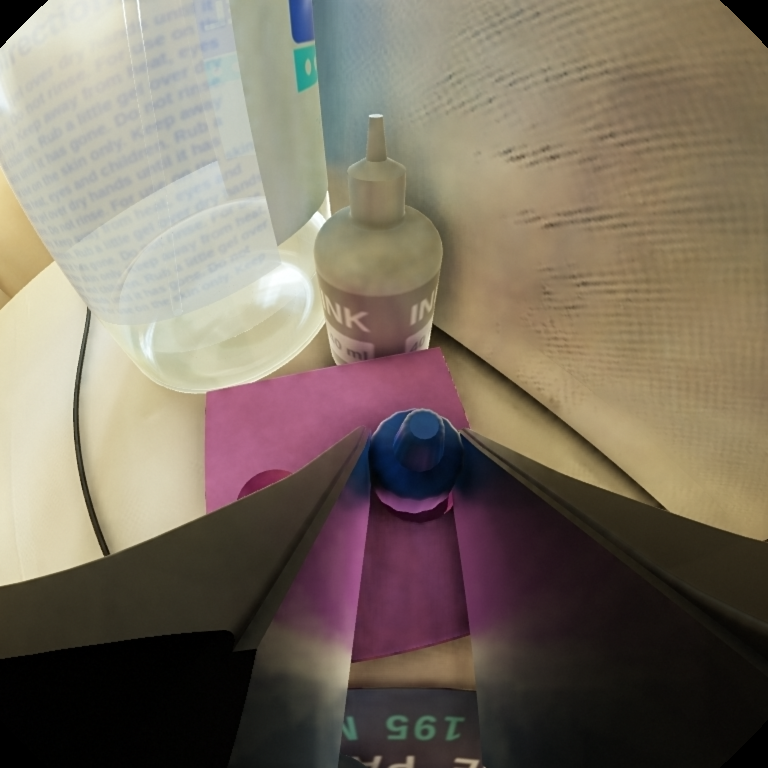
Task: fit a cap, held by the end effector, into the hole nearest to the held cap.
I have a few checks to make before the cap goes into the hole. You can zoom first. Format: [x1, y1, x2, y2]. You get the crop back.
[310, 370, 490, 550]
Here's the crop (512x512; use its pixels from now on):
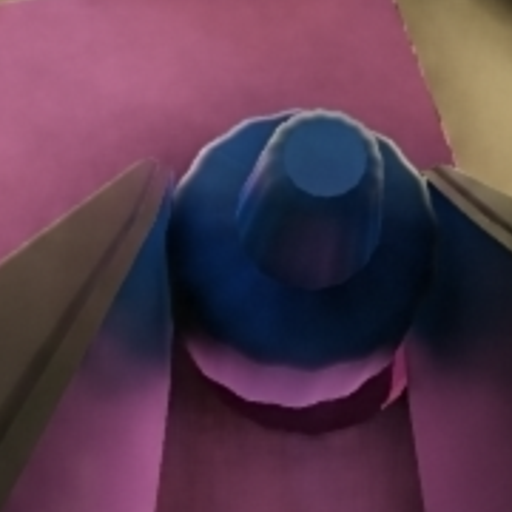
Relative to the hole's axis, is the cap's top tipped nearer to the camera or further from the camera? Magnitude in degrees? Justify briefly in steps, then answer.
If it were straight, the cap would be seen about 18° from end-on
It's seen about 14° from end-on
Its top leans 18 - 14 = 4° nearer to the camera, so its bottom points further from the camera
=> 4 degrees nearer
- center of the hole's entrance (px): (306, 315)
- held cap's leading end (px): (291, 282)
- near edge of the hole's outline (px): (273, 431)
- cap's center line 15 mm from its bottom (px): (306, 227)
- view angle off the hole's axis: 17 degrees
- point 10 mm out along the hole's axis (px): (318, 280)
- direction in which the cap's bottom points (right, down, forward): [0.01, 0.46, 0.89]
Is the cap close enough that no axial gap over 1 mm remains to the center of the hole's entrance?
no
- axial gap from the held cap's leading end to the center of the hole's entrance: 8.8 mm
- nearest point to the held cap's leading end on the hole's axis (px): (316, 285)
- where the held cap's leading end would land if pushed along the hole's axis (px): (284, 313)
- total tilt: 4 degrees
